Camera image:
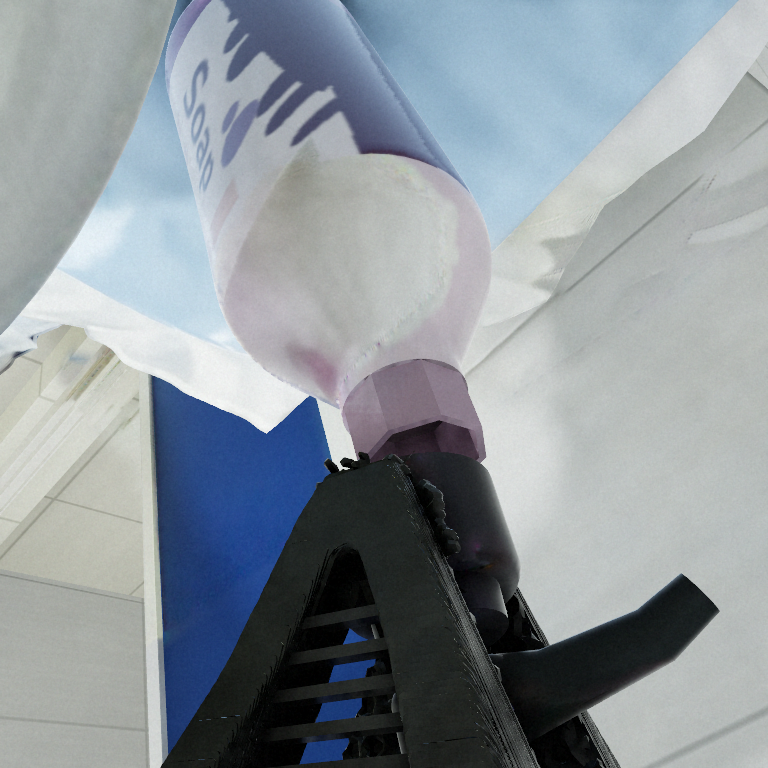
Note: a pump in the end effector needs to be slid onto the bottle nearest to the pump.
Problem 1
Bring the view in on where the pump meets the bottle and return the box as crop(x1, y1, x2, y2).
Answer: crop(220, 300, 530, 610)
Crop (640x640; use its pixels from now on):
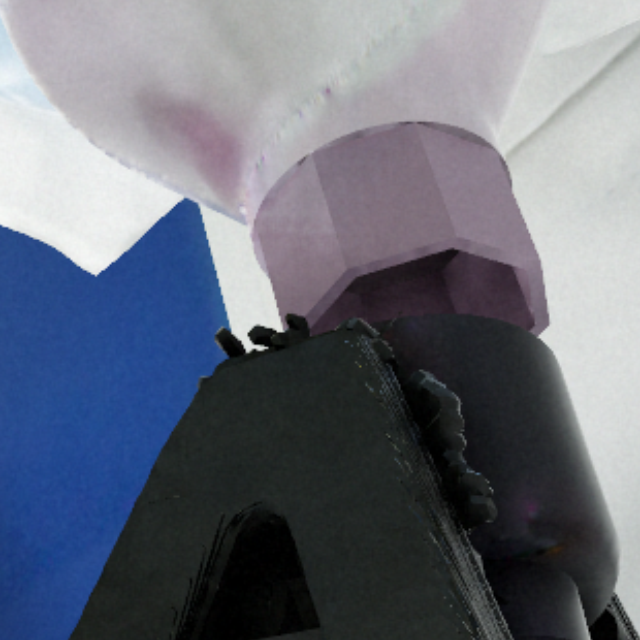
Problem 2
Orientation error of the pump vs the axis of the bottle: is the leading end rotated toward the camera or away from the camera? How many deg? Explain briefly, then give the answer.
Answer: Leading end at (385, 424)
10 mm back along its center line: (415, 529)
If it were straight, that would be at (416, 526)
The difference has a component of 2.3 px away from the camera
At about 6.2 px/mm, that's 2.3 / 6.2 = 0.4 mm
Its tail end leans asin(0.4 / 10) = 2° that way, so its leading end points toward the camera
Answer: 2 degrees toward
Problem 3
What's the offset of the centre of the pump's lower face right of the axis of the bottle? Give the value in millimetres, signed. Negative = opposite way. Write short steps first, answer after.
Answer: Leading end at (385, 424), bottle at (421, 331)
Gap along the axis ≈ 11.2 mm
Pushed straight on, it lands at (354, 321)
Its miss has a component of 60.8 px left
Scale that way ≈ 11.16 px/mm
Offset = 60.8 / 11.16 = 5.4 mm
Answer: -5.4
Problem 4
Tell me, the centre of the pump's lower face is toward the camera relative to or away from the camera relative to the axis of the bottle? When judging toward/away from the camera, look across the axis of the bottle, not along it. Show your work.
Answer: Leading end at (385, 424), bottle at (421, 331)
Gap along the axis ≈ 11.2 mm
Pushed straight on, it lands at (354, 321)
Its miss has a component of 29.8 px toward the camera
Scale that way ≈ 6.56 px/mm
Offset = 29.8 / 6.56 = 4.5 mm
Answer: Toward
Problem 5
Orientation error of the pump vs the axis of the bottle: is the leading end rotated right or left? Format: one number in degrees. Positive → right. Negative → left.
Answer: 1
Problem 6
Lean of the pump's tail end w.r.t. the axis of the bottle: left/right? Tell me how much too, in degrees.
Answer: 1 degree left
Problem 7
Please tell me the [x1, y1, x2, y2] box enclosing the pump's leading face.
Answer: [206, 312, 561, 521]
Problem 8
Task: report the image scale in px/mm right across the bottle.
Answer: 11.0
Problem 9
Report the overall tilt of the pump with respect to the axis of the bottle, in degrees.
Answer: 2
